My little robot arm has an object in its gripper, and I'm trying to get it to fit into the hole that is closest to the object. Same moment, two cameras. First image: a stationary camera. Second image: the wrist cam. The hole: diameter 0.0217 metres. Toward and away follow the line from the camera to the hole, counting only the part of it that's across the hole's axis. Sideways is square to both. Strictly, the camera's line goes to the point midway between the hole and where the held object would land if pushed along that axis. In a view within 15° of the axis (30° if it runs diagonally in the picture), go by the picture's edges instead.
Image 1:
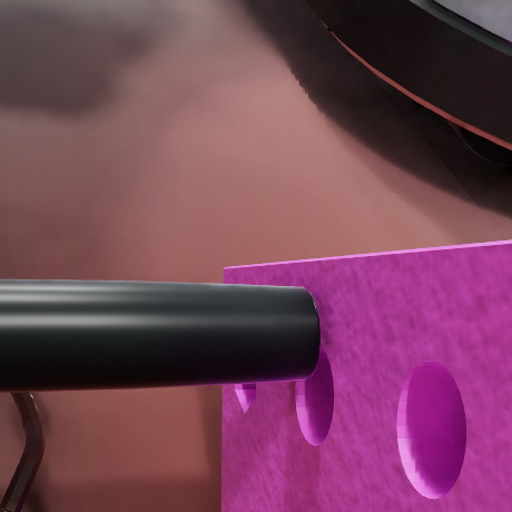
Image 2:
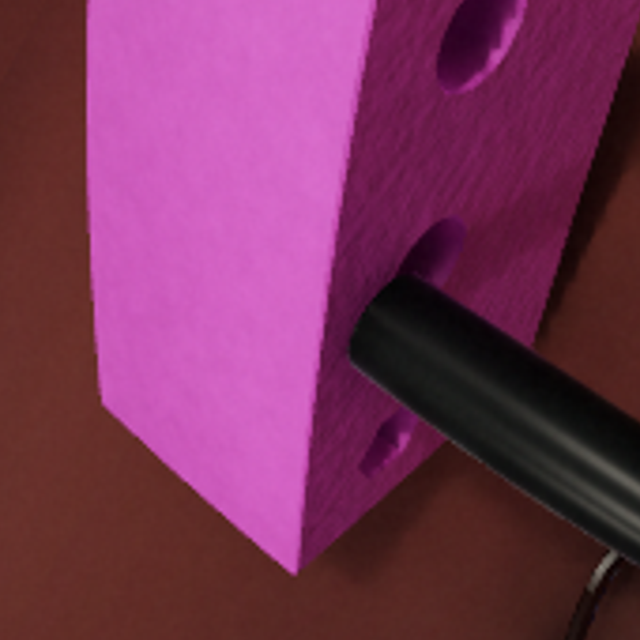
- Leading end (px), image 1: [305, 333]
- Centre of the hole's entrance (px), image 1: [313, 394]
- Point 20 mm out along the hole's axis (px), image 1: [218, 395]
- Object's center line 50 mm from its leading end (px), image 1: [42, 335]
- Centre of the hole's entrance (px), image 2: [427, 268]
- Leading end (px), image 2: [382, 317]
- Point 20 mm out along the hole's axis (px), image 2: [516, 329]
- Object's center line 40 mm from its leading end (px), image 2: [574, 450]
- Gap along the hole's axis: 1 mm
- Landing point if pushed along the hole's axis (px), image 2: [379, 315]
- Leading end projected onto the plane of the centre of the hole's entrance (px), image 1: [308, 333]
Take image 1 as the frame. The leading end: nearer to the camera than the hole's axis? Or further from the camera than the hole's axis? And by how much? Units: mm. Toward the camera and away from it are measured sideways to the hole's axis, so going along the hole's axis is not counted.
Further, 3 mm
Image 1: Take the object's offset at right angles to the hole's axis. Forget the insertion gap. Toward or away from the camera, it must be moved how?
Toward the camera
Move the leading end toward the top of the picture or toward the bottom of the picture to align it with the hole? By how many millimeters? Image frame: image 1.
Down, 13 mm
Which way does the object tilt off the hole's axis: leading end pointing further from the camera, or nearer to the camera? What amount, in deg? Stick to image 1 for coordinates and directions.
Nearer, 3°
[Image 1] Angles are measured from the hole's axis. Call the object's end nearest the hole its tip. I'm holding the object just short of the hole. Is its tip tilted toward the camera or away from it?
Toward the camera.
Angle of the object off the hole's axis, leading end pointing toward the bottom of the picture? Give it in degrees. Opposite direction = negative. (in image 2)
0
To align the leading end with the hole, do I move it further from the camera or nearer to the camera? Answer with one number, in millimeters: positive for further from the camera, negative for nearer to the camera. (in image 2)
6
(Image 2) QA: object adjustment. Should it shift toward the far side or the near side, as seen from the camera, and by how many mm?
Far side, 6 mm
